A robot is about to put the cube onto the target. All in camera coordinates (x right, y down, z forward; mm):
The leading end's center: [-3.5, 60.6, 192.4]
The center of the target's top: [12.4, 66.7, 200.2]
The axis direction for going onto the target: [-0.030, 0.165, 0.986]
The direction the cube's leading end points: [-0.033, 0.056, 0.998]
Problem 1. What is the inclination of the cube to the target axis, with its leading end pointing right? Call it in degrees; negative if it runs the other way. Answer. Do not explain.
0
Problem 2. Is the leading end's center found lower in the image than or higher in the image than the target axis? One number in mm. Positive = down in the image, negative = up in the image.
-4.7
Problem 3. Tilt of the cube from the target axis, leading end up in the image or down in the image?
up
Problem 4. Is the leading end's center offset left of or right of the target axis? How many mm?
16.1 mm left
